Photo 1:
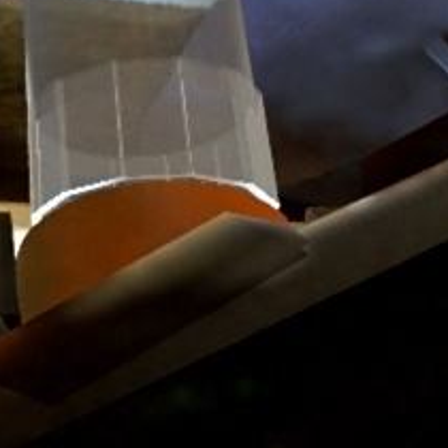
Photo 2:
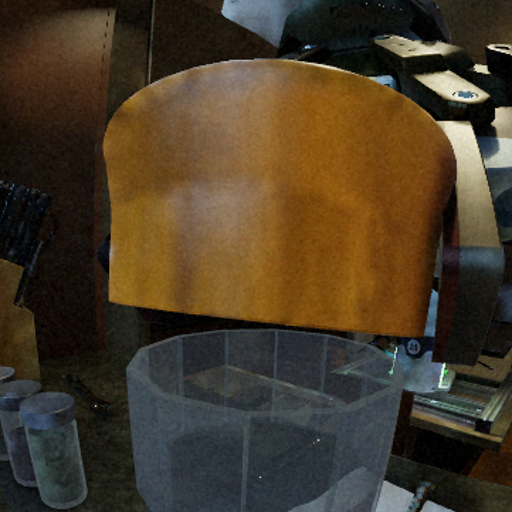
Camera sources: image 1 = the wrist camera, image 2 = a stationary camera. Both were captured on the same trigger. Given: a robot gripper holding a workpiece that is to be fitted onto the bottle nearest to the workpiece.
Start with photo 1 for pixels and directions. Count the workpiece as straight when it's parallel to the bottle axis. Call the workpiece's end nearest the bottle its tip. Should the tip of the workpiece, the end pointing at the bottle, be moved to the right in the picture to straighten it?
Yes

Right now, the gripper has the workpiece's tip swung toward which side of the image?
Left

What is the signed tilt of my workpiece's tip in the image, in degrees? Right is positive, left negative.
-2°

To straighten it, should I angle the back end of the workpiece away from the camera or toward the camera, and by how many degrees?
Away from the camera, 10 degrees
